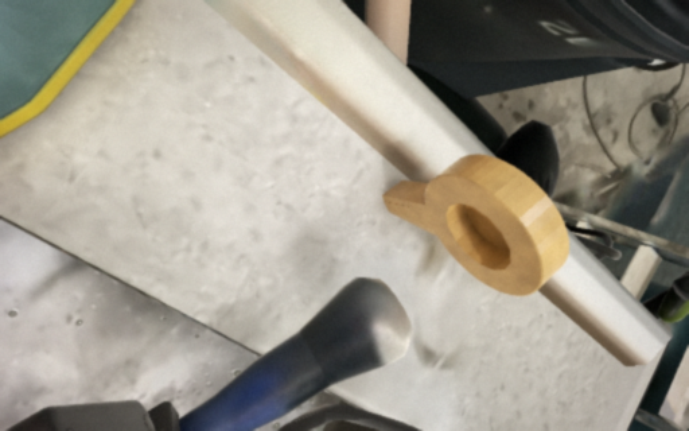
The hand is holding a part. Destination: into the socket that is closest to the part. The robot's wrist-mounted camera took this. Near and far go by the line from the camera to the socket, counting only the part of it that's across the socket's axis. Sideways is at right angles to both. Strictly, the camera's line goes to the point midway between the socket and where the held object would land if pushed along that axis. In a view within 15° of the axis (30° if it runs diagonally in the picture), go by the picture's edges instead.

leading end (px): (393, 306)
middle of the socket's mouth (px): (476, 237)
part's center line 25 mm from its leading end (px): (346, 336)
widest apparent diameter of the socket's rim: 83 px
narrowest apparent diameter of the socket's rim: 40 px
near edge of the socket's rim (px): (493, 223)
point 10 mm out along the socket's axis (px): (462, 249)
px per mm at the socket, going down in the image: 2.1
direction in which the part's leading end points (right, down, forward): [0.85, -0.47, 0.25]
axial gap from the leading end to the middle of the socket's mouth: 58 mm
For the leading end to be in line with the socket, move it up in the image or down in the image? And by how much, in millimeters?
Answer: 0 mm
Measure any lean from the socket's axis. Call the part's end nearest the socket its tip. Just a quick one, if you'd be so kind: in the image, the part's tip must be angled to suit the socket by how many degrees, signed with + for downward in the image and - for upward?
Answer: -7.0°
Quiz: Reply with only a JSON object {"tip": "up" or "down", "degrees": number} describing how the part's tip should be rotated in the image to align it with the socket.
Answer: {"tip": "up", "degrees": 7.0}
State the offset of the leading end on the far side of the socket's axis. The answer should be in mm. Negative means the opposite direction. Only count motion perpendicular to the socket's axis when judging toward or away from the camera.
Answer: -6
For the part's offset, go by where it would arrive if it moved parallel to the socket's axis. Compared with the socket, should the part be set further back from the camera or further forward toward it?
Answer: Further back
